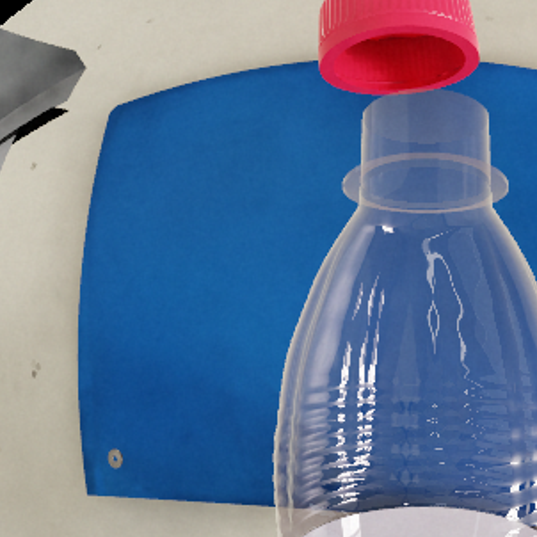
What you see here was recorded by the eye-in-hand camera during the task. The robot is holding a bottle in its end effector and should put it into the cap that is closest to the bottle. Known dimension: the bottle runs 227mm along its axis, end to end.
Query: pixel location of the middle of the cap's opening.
(399, 64)
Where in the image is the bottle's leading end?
(425, 118)
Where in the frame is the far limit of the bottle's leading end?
(426, 143)
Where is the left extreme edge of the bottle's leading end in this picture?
(363, 121)
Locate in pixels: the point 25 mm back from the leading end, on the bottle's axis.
(425, 223)
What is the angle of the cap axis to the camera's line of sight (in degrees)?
60°
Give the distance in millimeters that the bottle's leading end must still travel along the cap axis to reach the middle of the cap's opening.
12.9 mm
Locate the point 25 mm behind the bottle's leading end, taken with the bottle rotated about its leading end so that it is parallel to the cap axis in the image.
(434, 226)
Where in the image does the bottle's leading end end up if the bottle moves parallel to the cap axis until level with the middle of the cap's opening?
(421, 69)
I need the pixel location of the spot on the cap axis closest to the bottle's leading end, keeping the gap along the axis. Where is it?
(403, 113)
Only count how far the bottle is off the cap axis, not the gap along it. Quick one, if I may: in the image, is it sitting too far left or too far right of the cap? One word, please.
right
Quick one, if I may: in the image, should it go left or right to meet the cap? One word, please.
left
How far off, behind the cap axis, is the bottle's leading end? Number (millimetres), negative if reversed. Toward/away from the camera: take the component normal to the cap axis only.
+3.5
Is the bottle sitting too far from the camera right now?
Yes
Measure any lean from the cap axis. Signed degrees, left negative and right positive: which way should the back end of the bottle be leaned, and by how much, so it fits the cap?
+4°
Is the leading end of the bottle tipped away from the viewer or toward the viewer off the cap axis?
away
